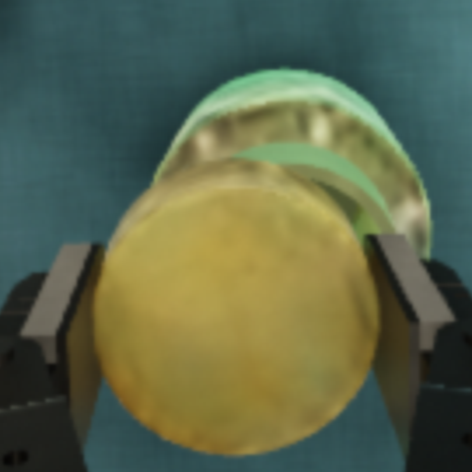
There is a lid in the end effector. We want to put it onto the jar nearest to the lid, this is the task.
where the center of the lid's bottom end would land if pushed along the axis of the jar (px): (235, 277)
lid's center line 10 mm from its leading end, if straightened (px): (231, 311)

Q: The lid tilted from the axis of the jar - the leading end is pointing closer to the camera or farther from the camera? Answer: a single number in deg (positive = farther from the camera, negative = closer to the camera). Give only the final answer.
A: 0
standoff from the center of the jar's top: 3.1 mm
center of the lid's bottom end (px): (234, 284)

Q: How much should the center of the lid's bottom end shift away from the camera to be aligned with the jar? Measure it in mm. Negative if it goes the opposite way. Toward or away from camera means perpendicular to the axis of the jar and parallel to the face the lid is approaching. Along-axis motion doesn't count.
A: -0.9
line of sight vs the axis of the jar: 25°
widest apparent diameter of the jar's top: 233 px
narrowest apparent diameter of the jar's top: 218 px
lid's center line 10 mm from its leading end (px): (235, 311)
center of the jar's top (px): (287, 274)
